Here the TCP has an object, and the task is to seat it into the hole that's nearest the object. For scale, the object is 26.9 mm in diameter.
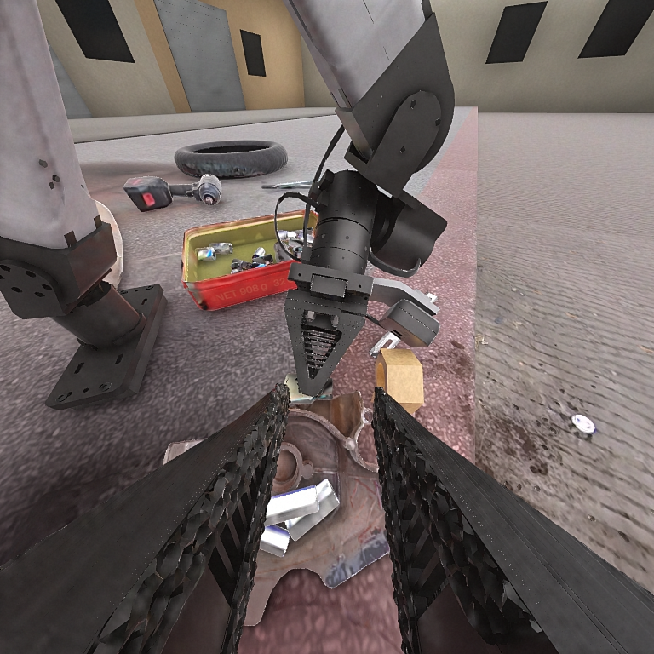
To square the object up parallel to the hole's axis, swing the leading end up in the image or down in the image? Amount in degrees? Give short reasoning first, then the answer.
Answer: Leading end at (332, 388)
30 mm back along its center line: (300, 388)
If it were straight, that would be at (300, 387)
The difference has a component of 0.3 px down in the image
At about 1.12 px/mm, that's 0.3 / 1.12 = 0.3 mm
Its rear end leans asin(0.3 / 30) = 1° that way, so its leading end points up in the image
So: 1° down

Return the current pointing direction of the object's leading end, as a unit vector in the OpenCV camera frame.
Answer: [1.00, 0.01, -0.03]

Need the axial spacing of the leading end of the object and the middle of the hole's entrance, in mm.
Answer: 43.5

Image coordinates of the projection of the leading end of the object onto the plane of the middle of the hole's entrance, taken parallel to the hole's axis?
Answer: (380, 390)
